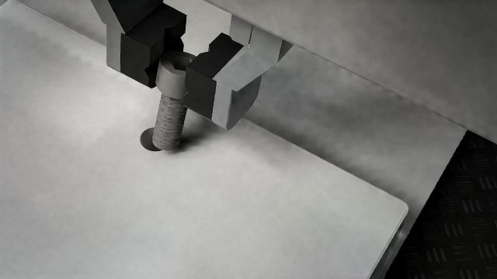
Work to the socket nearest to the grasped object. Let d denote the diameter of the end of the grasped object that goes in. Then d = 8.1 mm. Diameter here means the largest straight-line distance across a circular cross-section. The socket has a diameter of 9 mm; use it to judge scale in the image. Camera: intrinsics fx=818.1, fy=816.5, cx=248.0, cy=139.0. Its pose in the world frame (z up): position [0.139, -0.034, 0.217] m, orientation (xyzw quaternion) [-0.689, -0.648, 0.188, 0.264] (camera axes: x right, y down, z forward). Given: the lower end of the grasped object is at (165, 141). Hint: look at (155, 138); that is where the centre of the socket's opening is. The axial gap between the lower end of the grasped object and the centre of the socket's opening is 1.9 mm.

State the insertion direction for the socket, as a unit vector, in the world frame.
[0.00, 0.00, -1.00]

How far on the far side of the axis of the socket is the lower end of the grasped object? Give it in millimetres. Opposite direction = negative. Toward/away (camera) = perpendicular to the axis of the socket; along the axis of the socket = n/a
-3

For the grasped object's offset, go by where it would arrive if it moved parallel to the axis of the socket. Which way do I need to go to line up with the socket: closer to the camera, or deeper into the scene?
Deeper into the scene.

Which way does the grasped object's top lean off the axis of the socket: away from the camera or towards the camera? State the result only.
Away

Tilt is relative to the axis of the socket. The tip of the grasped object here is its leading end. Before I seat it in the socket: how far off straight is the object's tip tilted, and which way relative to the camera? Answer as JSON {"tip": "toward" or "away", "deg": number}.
{"tip": "toward", "deg": 14}

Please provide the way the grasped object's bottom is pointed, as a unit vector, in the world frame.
[0.23, -0.17, -0.96]

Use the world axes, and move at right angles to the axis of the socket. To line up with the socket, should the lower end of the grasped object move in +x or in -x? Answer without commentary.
-x
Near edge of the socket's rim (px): (155, 151)
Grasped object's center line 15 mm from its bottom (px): (174, 101)
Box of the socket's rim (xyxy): [140, 127, 170, 150]
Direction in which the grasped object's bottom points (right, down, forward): [-0.23, 0.77, 0.60]
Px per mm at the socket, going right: 3.4
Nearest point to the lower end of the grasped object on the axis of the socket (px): (155, 135)
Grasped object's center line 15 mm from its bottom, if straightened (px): (165, 109)
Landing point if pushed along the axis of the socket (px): (165, 145)
